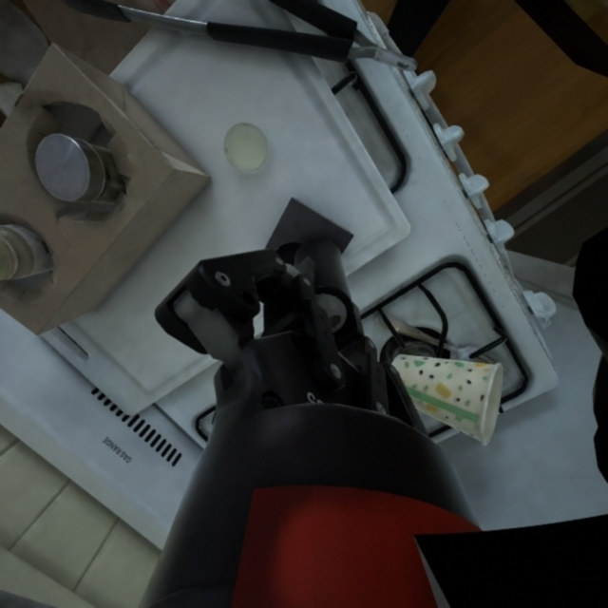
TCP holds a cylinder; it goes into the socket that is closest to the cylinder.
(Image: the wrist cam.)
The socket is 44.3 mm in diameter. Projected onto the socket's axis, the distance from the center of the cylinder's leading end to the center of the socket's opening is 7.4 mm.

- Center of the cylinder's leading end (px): (318, 261)
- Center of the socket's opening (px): (294, 267)
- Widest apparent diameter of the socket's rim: 49 px
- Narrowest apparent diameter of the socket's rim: 48 px
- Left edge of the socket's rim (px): (269, 266)
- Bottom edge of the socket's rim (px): (294, 290)
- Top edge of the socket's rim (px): (293, 242)
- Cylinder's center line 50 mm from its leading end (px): (319, 285)
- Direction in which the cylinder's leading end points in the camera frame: [0.03, -0.48, 0.88]
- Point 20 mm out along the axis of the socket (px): (291, 272)
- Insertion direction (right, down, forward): [0.05, -0.34, 0.94]
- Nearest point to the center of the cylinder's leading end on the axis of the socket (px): (293, 269)
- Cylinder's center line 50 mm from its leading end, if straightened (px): (317, 275)
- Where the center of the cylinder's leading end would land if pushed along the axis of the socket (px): (318, 259)
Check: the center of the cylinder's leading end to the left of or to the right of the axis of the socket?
Right
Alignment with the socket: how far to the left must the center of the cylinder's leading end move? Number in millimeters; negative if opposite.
21.8
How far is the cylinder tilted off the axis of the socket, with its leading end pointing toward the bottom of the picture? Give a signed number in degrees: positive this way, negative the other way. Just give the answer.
-9
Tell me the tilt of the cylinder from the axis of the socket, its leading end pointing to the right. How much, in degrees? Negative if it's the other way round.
-1
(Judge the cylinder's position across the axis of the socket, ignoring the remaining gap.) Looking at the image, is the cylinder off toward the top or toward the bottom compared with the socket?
It's off toward the top of the image.
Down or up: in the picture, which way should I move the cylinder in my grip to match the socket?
down
